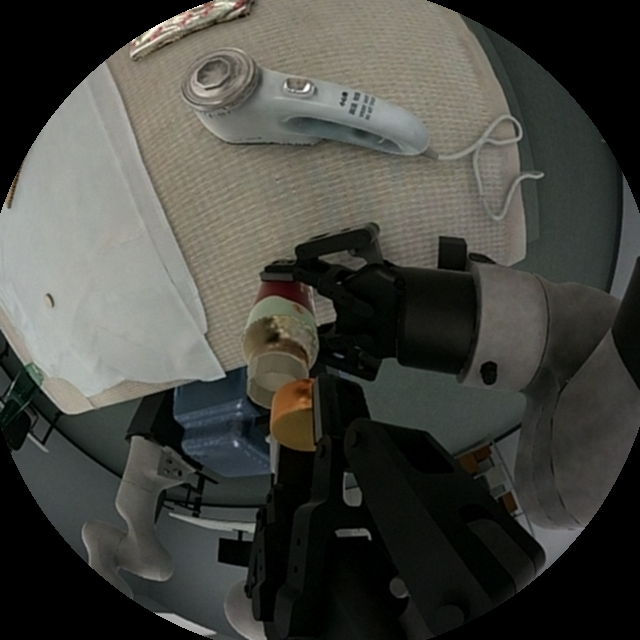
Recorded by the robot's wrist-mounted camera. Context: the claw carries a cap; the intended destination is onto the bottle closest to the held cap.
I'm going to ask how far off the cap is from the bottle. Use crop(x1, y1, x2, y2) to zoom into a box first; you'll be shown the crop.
crop(210, 300, 430, 520)
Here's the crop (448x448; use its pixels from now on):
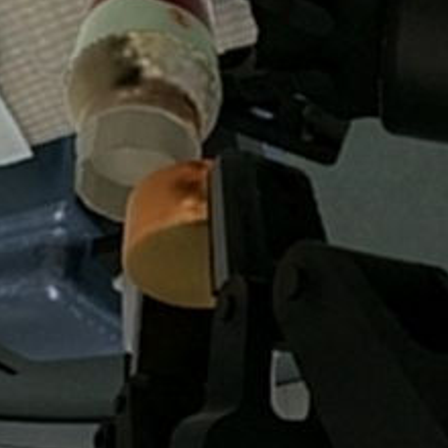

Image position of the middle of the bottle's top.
(135, 187)

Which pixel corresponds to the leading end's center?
(202, 214)

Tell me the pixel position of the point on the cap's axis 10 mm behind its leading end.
(204, 243)

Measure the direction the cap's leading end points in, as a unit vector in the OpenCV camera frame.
[-0.06, -0.46, 0.89]

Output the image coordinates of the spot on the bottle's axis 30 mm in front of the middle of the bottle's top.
(129, 282)

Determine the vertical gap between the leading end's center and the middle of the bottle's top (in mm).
7.6

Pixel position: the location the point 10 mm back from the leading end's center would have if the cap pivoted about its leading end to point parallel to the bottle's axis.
(204, 245)

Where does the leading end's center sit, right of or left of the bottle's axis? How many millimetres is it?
18.4 mm right

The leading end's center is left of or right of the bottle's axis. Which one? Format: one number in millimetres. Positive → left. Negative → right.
-18.4

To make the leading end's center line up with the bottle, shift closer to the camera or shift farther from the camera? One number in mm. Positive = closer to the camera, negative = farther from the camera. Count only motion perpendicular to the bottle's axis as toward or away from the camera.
1.5

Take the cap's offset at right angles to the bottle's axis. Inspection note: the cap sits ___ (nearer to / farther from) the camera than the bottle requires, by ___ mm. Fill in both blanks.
Farther from, 1.5 mm

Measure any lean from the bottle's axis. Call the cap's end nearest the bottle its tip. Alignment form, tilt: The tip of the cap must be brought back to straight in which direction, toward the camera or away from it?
The tip must be brought back 5° toward the camera.

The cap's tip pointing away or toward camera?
away
